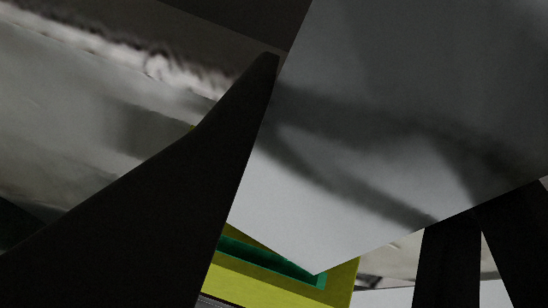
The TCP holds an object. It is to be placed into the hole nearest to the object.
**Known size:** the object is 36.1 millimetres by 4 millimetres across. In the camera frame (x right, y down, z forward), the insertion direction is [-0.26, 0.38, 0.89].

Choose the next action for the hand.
Tilt the object's rear end 4 degrees to the right and 5 degrees toward the top of the picture, pivoting on its leading end. Roll it 12 degrees anticlockwise, as seen from its rear end. Move the object 2.2 mm to the right and 3.7 mm toward the bottom of the picture. Then slide it straight in.

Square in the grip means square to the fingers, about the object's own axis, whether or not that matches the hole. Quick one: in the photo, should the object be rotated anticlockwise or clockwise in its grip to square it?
It should be rotated anticlockwise in its grip.
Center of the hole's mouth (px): (265, 259)
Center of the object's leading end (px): (267, 240)
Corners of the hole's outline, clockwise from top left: (215, 233), (319, 271), (315, 286), (210, 247)
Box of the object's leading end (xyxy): [215, 204, 319, 275]
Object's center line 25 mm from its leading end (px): (283, 224)
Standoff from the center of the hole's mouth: 11.2 mm
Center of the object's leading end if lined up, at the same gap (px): (274, 252)
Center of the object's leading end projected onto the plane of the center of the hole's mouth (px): (259, 248)
